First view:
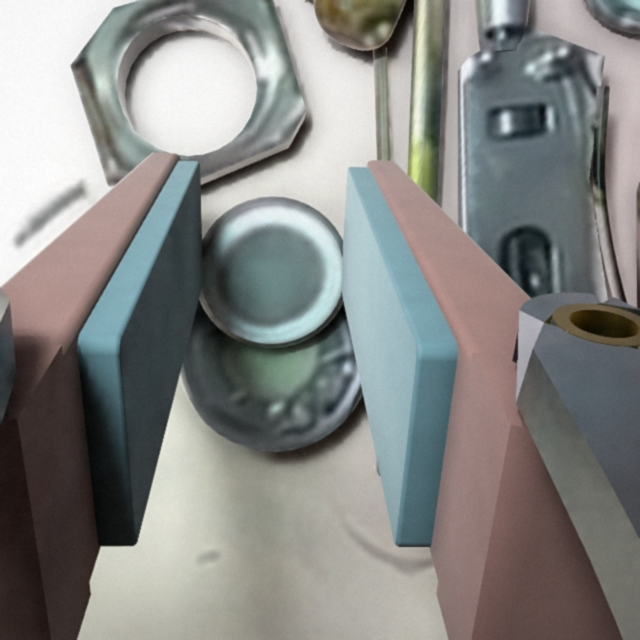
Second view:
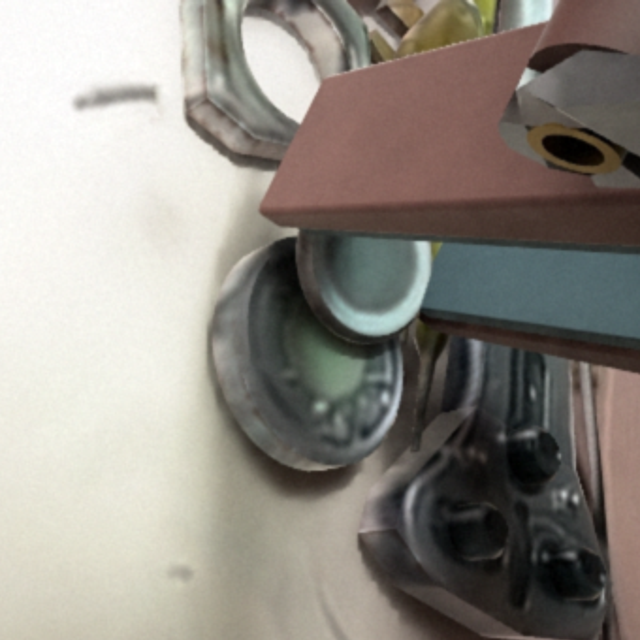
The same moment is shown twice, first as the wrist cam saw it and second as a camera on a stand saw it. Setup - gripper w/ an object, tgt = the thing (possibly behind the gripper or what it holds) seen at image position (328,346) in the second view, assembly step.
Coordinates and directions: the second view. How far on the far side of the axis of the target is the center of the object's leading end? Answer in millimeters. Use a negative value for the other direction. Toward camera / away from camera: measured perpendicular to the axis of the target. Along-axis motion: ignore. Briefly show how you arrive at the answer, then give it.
Leading end at (358, 259), target at (328, 346)
Gap along the axis ≈ 3.5 mm
Pushed straight on, it lands at (340, 267)
Its miss has a component of 38.3 px away from the camera
Scale that way ≈ 4.7 px/mm
Offset = 38.3 / 4.7 = 8.1 mm
=> 8.1
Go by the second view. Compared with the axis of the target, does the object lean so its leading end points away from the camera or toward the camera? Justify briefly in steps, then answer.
If it were straight, the object would be seen about 52° from end-on
It's seen about 44° from end-on
Its tail end leans 52 - 44 = 8° toward the camera, so its leading end points away from the camera
=> Away
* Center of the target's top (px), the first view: (274, 351)
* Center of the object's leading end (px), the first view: (272, 272)
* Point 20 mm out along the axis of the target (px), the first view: (274, 359)
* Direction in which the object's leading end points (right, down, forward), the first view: [-0.06, -0.24, 0.97]
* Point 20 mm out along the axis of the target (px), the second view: (448, 307)
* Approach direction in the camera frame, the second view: [-0.54, 0.22, 0.81]
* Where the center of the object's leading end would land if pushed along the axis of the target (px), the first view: (272, 273)
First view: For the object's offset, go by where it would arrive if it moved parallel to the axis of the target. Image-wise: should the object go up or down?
Down
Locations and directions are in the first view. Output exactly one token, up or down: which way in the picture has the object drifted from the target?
up
